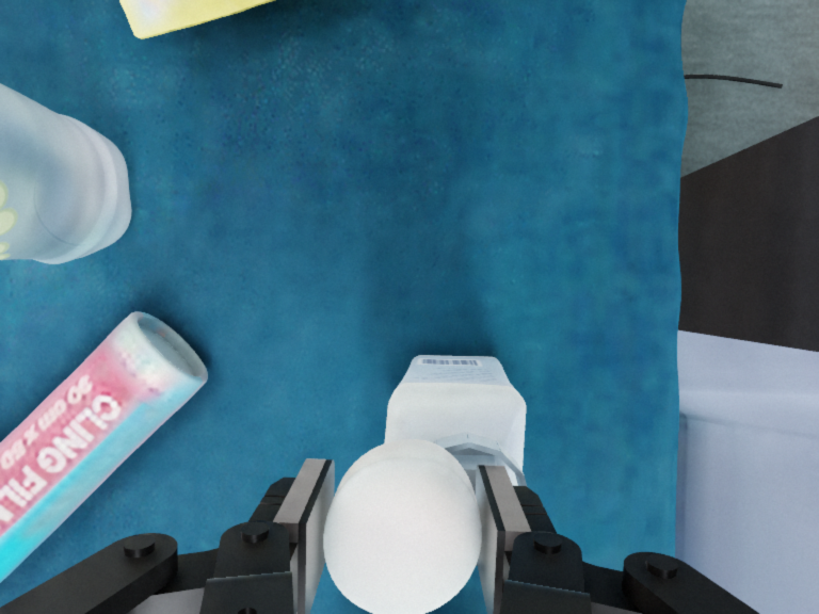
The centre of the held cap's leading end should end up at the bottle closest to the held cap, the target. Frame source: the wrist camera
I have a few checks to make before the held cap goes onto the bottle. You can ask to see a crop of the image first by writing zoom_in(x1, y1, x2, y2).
zoom_in(260, 244, 630, 614)
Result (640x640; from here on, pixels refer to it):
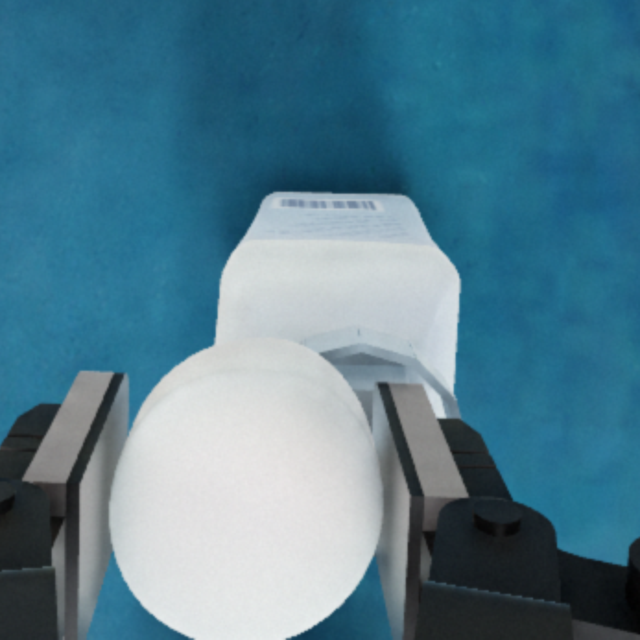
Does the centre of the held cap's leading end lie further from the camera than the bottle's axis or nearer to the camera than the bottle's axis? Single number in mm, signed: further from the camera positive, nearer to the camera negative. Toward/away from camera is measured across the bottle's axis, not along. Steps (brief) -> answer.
Leading end at [249, 463], bottle at [358, 452]
Gap along the axis ≈ 6.2 mm
Pushed straight on, it lands at [251, 448]
Its miss has a component of 8.1 px nearer to the camera
Scale that way ≈ 6.72 px/mm
Offset = 8.1 / 6.72 = 1.2 mm
Answer: -1.2
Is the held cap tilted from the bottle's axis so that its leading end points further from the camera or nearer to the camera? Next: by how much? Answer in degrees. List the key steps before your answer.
If it were straight, the held cap would be seen about 21° from end-on
It's seen about 20° from end-on
Its rear end leans 21 - 20 = 1° nearer to the camera, so its leading end points further from the camera
Answer: further, 1°
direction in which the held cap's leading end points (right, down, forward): [0.02, -0.01, 1.00]
